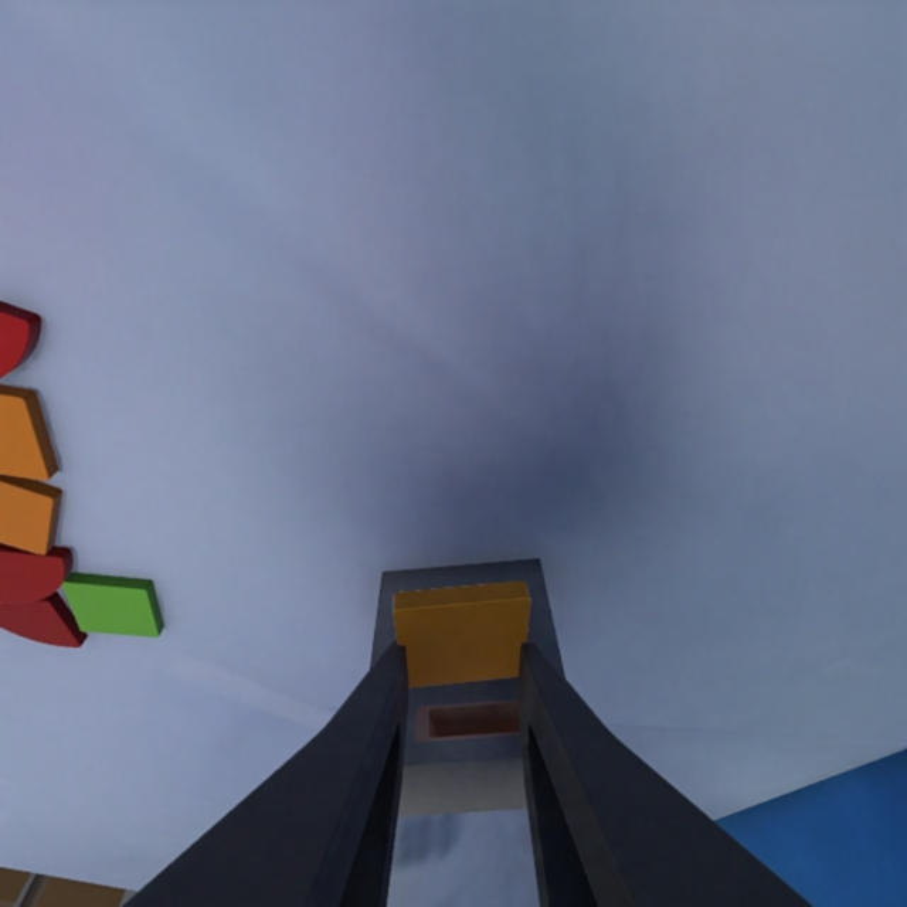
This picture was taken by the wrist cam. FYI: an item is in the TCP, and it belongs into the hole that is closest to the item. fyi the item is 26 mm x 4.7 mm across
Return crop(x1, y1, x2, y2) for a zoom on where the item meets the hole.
crop(350, 540, 600, 790)
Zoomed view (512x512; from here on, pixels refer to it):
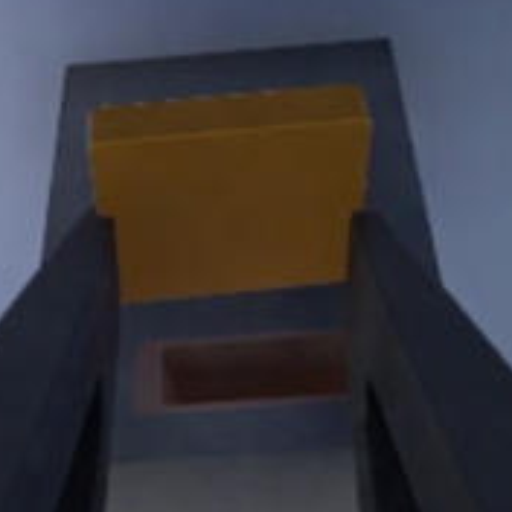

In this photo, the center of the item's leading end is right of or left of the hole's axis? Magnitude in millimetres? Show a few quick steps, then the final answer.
Leading end at (232, 273), hole at (279, 367)
Gap along the axis ≈ 21.3 mm
Pushed straight in, it lands at (248, 372)
Its miss has a component of 31.4 px left
Scale that way ≈ 8.4 px/mm
Offset = 31.4 / 8.4 = 3.7 mm
Final answer: Left, 3.7 mm

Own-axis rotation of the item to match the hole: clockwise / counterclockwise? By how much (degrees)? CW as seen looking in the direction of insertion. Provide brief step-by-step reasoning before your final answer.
Across its leading end, its midline runs from (110, 285) to (351, 260)
Matched to the hole, that would run from (110, 276) to (353, 269)
So it's rolled about 4° counterclockwise
Final answer: Clockwise, 4°

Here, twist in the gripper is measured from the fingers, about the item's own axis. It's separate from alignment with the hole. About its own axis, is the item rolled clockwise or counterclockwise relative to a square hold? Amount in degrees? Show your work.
Across its leading end, its midline runs from (110, 285) to (351, 260)
Square in the fingers, that would run from (110, 273) to (353, 272)
So it's rolled about 6° counterclockwise
Final answer: Counterclockwise, 6°

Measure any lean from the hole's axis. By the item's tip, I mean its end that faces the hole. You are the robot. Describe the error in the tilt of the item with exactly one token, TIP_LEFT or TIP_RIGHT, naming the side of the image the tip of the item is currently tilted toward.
TIP_LEFT

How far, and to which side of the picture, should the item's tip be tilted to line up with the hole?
5° to the right
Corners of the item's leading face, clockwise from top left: (109, 265), (347, 241), (356, 281), (110, 306)
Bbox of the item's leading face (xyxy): [109, 241, 356, 306]
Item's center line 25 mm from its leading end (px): (228, 119)
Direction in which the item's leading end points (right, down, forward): [0.02, 0.82, 0.57]
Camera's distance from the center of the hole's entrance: 13.7 cm
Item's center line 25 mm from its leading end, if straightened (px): (206, 123)
